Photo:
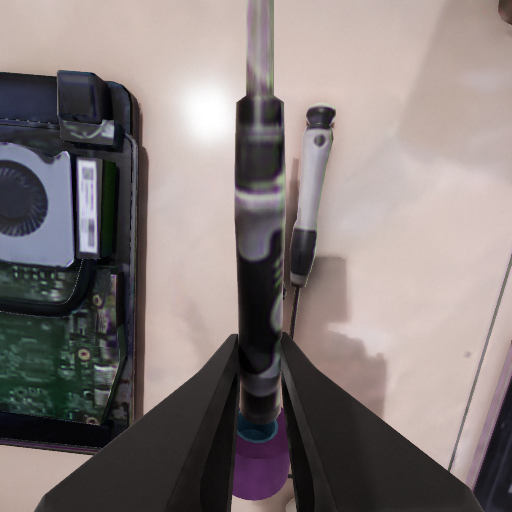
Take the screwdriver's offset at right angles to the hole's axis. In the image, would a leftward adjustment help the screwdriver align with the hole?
Yes
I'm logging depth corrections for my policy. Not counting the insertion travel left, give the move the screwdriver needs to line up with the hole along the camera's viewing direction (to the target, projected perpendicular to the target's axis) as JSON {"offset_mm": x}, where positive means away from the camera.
{"offset_mm": 9}
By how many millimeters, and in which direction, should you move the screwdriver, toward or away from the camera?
9 mm away from the camera
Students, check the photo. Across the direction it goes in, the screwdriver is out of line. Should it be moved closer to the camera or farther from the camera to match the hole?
Farther
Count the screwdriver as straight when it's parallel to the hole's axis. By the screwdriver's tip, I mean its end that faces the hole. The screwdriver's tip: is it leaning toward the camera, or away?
away
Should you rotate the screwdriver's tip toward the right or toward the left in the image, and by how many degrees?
Toward the left, 5.2°
